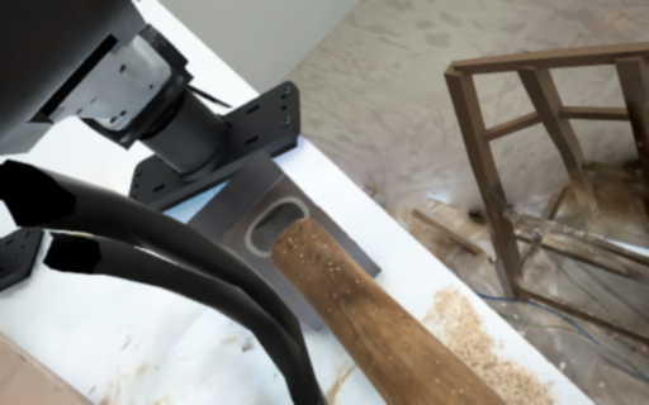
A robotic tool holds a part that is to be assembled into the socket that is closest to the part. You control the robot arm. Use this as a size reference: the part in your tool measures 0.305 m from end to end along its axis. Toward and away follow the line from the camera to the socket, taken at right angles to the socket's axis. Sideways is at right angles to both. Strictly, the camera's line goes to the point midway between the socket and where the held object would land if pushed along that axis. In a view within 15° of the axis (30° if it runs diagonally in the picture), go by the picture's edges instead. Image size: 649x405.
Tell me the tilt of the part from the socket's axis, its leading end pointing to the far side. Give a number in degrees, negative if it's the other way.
+8

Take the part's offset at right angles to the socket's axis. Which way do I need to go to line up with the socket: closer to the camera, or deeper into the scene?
Deeper into the scene.

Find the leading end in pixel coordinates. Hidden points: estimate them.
(292, 241)

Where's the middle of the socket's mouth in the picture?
(277, 227)

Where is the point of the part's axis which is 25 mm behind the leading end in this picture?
(314, 264)

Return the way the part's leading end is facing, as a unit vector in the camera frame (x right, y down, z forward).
[-0.45, -0.38, 0.81]

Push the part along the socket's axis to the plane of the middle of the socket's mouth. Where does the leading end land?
(278, 223)
